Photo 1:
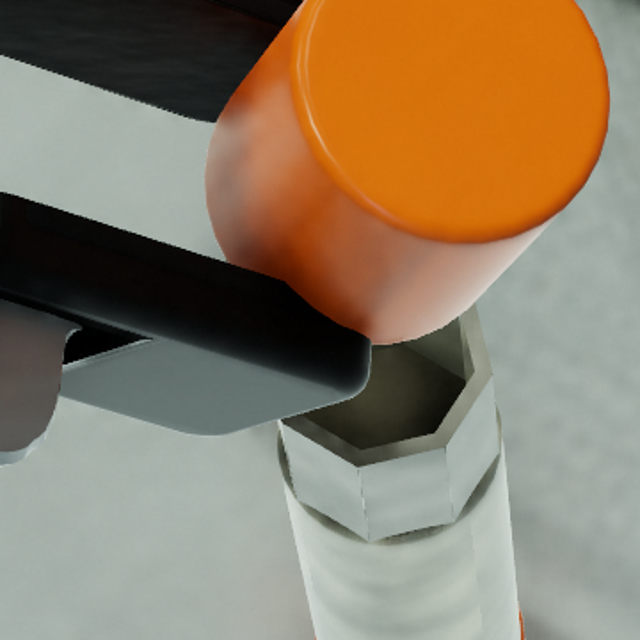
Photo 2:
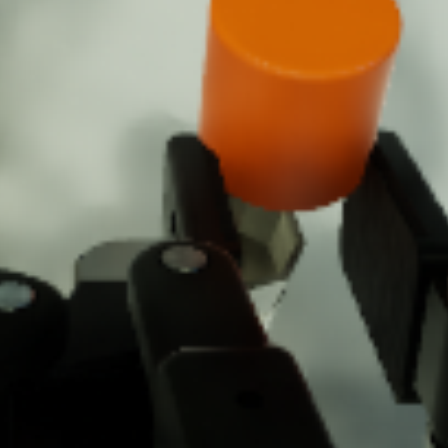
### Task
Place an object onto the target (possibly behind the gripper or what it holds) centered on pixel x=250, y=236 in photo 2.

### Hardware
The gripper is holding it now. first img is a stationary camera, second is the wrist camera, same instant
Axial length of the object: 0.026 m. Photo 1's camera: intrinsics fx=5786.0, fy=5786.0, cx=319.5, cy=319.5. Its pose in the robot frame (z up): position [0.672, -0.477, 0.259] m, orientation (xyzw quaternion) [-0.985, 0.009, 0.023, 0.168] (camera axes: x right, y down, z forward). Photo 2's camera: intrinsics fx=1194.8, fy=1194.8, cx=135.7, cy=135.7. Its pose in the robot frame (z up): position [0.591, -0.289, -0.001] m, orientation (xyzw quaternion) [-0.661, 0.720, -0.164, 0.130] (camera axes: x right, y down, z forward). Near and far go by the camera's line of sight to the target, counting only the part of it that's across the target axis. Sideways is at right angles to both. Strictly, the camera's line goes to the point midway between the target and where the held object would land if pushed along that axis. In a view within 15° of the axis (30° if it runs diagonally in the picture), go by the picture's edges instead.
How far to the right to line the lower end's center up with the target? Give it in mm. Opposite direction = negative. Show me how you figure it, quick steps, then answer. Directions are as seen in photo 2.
Lower end at (282, 149), target at (250, 236)
Gap along the axis ≈ 38.1 mm
Pushed straight on, it lands at (251, 237)
Its miss has a component of 1.2 px to the right
Scale that way ≈ 5.89 px/mm
Offset = 1.2 / 5.89 = 0.2 mm
Answer: -0.2

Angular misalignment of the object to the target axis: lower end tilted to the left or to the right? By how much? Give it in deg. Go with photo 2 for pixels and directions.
Right, 7 degrees

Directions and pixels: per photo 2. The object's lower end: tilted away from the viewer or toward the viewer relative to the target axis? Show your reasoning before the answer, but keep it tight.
If it were straight, the object would be seen about 25° from end-on
It's seen about 43° from end-on
Its tail end leans 43 - 25 = 18° away from the viewer, so its lower end points toward the viewer
Answer: Toward

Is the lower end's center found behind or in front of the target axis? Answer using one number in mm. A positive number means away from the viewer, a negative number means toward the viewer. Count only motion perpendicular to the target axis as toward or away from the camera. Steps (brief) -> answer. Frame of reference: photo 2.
Photo 2: lower end at (282, 149), target at (250, 236)
Photo 1: lower end at (354, 197), target at (377, 357)
Let g be the gap along the axis, d the offset away from photo 2's camera, and s the offset to the right in photo 2
s ≈ 0.2 mm
In photo 2 it looks 13.2 mm out along the axis: 0.35 g + 0.94 d = 13.2
In photo 1 it looks 12.4 mm out along the axis: 0.33 g - 0.5 d - 0.8 s = 12.4
Solving: g = 37.9 mm, d = -0.1 mm
Answer: -0.1
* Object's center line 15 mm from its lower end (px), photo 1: (410, 132)
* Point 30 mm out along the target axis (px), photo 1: (361, 232)
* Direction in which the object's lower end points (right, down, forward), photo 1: [-0.27, 0.30, 0.91]
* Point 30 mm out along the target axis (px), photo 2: (273, 169)
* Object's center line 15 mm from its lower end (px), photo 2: (295, 73)
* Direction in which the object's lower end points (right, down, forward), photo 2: [-0.02, 0.68, 0.74]
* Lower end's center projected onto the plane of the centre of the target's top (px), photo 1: (374, 359)
